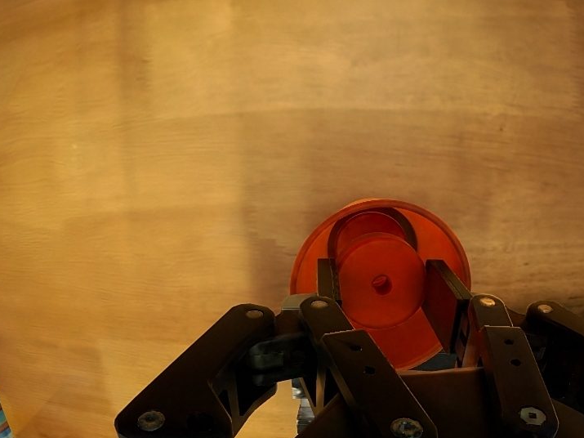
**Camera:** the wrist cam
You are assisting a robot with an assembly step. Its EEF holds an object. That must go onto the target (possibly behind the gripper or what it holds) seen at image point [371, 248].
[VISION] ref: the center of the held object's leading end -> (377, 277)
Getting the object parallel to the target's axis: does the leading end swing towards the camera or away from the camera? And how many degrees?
towards, 3 deg

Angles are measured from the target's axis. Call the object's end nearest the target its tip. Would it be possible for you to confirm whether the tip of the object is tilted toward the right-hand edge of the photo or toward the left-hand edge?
It is tilted toward the left-hand edge.

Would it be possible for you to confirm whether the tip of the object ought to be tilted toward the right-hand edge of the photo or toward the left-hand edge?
It ought to be tilted toward the right-hand edge.

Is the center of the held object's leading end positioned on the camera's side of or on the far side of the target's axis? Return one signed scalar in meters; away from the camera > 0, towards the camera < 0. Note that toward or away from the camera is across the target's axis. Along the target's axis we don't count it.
0.0007

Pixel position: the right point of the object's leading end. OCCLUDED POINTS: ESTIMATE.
(421, 269)

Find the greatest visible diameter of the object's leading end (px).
91 px

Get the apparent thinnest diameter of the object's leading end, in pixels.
87 px

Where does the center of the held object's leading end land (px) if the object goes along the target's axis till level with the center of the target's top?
(372, 249)
